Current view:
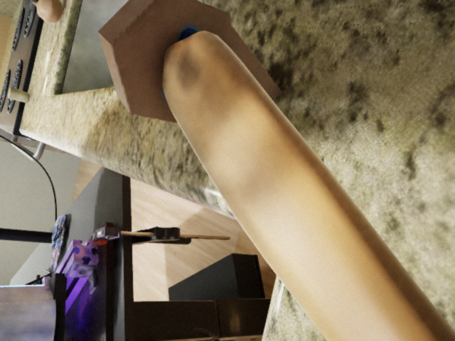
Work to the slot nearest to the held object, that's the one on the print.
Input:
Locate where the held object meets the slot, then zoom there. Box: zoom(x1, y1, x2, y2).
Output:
zoom(80, 0, 330, 250)
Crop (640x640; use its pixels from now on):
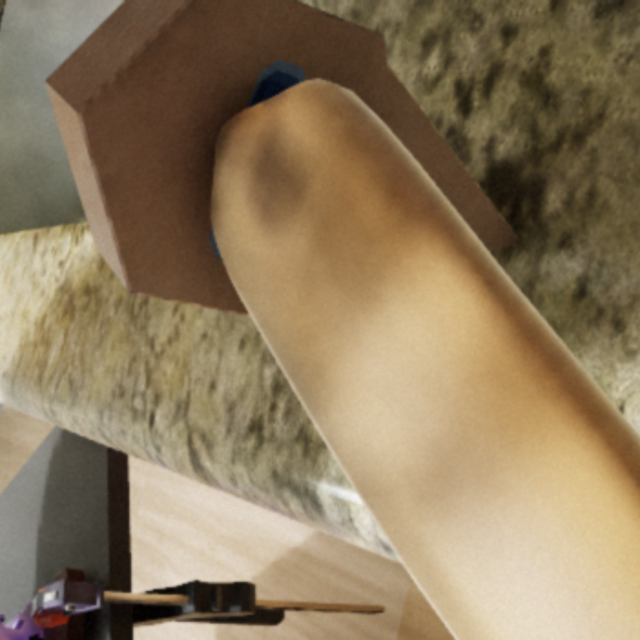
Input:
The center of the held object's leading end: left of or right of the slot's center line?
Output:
left
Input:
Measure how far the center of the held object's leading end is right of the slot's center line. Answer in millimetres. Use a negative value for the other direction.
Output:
-3.0
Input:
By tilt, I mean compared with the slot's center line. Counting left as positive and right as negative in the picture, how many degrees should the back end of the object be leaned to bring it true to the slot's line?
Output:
-7°
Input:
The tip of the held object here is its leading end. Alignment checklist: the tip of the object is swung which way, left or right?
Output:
right
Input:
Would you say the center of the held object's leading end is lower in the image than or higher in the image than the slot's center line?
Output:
higher
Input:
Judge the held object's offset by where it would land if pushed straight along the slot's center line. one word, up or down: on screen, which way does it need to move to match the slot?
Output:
down
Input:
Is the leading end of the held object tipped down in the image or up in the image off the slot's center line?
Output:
up
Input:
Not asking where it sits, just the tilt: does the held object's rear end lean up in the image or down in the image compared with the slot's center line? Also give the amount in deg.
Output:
4° down
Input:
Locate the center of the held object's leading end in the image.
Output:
(242, 146)
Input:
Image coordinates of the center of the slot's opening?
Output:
(257, 165)
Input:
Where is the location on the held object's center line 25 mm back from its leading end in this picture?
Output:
(279, 200)
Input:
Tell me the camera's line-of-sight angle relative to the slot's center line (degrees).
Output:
25
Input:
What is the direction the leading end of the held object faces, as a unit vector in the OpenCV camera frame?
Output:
[-0.33, -0.55, 0.77]
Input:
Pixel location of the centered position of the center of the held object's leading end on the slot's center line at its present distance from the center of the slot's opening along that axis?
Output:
(260, 166)
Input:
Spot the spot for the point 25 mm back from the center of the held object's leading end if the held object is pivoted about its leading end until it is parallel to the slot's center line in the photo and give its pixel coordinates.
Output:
(298, 186)
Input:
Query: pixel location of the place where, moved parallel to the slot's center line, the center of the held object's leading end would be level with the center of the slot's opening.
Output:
(239, 145)
